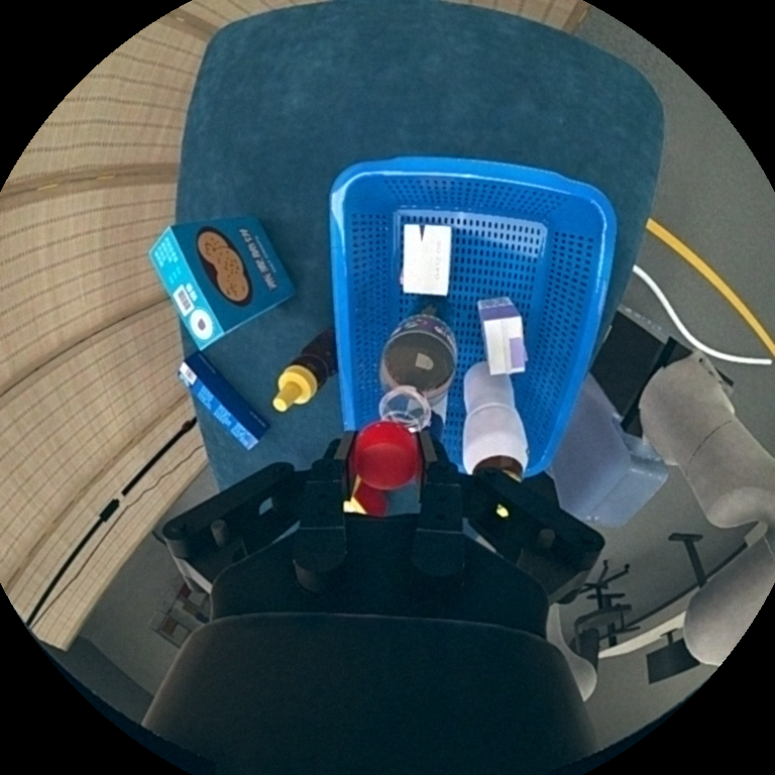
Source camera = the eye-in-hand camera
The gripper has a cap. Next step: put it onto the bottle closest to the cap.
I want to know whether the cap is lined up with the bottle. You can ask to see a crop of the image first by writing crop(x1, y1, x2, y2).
crop(310, 350, 480, 520)
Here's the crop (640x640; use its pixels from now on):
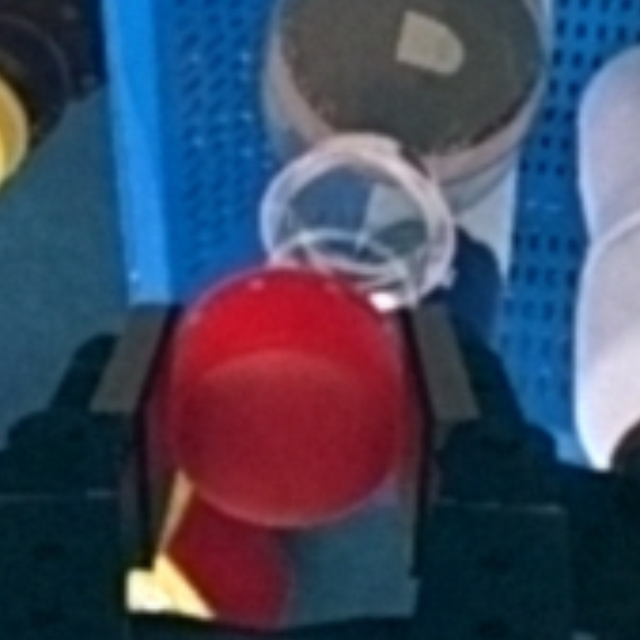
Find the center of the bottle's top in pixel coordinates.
(338, 294)
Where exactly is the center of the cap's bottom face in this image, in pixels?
(287, 366)
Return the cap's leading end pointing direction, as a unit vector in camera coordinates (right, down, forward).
[0.01, -0.37, 0.93]
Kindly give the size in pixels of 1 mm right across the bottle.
6.4
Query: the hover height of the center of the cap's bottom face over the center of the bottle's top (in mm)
26.1
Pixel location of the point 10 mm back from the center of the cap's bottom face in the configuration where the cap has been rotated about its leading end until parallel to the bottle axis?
(270, 417)
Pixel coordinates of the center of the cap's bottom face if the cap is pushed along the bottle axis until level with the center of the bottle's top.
(324, 252)
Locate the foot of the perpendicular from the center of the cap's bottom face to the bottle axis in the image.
(304, 410)
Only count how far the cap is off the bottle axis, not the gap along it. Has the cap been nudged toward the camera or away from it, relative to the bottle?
Toward it
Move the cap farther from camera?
Yes
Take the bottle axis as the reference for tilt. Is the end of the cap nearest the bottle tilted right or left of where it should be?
left
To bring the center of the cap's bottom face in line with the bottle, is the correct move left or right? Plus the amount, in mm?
4.0 mm right
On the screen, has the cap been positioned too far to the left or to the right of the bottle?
It has been positioned too far to the left.
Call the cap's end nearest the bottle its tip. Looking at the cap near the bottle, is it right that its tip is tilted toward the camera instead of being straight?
No
